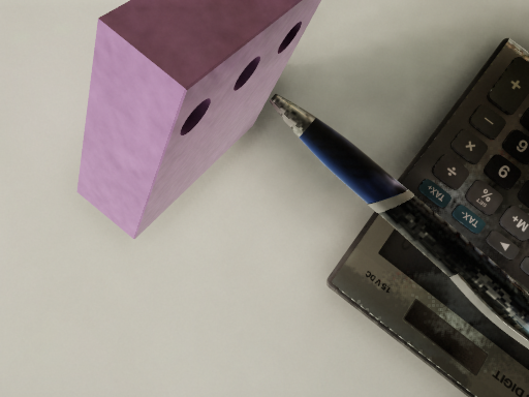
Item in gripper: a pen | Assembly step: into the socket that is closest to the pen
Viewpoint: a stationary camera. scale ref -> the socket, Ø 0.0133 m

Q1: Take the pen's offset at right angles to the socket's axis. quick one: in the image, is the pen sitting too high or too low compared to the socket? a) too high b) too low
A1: b
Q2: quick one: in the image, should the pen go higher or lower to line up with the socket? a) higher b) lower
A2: a
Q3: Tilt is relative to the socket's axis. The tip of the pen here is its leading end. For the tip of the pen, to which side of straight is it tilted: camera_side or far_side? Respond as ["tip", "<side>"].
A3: ["tip", "camera_side"]
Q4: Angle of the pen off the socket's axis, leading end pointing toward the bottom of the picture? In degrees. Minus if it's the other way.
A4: -2
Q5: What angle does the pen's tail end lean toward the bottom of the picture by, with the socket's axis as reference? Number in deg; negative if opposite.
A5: +2
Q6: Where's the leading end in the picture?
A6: (272,97)
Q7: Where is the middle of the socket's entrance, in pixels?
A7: (247,73)
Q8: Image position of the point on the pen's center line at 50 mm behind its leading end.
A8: (391,200)
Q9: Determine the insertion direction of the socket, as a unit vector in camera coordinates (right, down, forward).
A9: [-0.77, -0.63, 0.05]
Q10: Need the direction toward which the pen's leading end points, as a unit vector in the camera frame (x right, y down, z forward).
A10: [-0.76, -0.65, -0.06]
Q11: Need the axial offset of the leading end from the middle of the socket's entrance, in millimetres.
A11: 11.4 mm
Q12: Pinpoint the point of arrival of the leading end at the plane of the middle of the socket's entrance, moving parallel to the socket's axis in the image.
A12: (244,74)
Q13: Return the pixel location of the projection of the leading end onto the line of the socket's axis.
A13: (274,95)
